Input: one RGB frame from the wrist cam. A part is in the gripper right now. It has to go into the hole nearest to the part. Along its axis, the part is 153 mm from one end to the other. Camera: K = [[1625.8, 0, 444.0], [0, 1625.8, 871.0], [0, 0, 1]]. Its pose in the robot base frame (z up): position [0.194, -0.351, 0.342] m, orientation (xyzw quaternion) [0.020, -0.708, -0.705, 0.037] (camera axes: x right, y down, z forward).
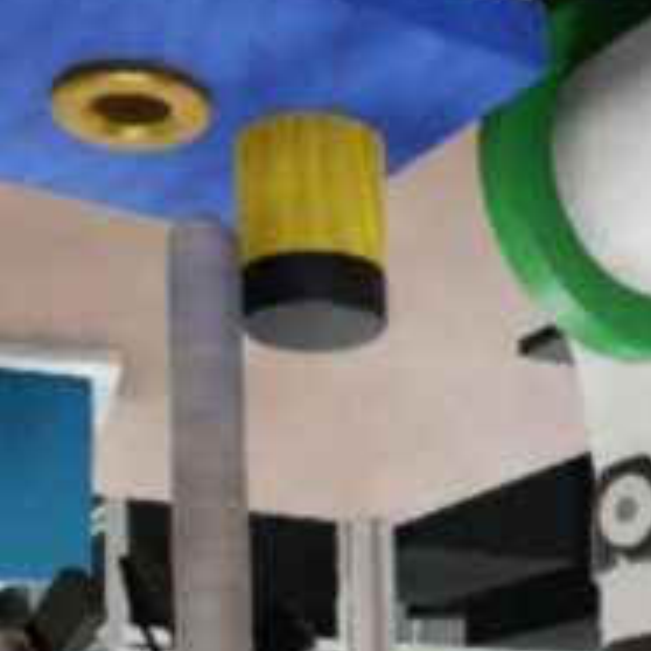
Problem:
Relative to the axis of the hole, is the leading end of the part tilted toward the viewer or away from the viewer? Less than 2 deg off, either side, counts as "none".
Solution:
Away

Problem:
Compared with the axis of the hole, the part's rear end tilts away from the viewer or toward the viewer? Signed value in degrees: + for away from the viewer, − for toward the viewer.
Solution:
-10

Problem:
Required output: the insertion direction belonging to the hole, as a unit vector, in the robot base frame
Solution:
[0.00, 0.00, -1.00]

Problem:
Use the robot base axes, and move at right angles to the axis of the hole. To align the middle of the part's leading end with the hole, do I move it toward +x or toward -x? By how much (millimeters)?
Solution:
+x, 7.0 mm

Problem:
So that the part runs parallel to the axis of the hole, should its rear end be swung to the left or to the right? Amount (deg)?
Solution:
0 deg

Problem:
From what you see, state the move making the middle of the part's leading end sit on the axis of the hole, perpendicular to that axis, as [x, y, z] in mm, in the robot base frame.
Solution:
[7.0, -3.9, 0.0]

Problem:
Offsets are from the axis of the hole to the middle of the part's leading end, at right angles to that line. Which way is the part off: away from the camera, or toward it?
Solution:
away

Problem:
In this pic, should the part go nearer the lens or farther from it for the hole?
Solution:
Nearer

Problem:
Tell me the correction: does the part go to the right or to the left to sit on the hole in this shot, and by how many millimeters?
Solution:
To the left, 7.3 millimeters

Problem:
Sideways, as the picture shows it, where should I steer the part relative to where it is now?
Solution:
Further left

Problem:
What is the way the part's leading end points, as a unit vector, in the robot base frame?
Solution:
[0.01, 0.17, -0.99]

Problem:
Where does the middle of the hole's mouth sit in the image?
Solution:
[131, 116]

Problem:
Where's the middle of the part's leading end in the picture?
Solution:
[202, 223]

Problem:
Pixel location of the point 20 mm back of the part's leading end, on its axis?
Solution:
[207, 394]

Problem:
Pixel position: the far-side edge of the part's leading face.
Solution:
[202, 242]

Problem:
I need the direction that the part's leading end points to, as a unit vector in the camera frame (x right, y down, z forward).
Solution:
[-0.05, -0.98, 0.17]

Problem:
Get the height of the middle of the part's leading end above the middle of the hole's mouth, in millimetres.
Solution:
9.8 mm

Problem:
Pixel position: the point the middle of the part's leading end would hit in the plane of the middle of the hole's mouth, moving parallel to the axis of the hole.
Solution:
[200, 134]

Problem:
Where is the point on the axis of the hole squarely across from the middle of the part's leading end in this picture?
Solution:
[134, 208]

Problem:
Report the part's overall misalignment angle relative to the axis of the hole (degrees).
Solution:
10 deg
